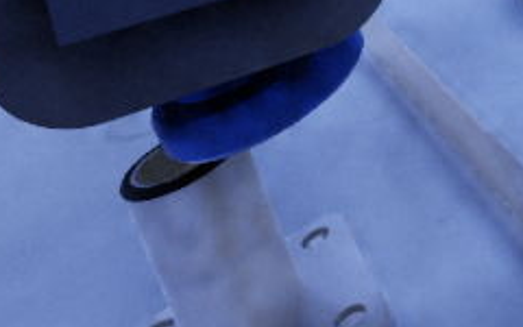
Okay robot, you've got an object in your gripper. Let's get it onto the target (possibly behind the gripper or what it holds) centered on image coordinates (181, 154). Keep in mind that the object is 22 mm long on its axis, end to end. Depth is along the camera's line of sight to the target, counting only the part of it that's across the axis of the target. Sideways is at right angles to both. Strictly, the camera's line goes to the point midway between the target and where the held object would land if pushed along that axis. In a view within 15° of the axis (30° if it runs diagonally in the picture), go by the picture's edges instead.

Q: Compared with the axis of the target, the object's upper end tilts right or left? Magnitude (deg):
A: left, 5 deg
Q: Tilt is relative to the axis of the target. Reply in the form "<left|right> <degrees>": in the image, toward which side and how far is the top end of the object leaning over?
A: left 5
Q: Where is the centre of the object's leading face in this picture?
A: (271, 94)
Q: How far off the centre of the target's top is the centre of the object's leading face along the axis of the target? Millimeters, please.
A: 2 mm
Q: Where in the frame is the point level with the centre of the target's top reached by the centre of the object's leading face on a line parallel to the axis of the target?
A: (280, 118)
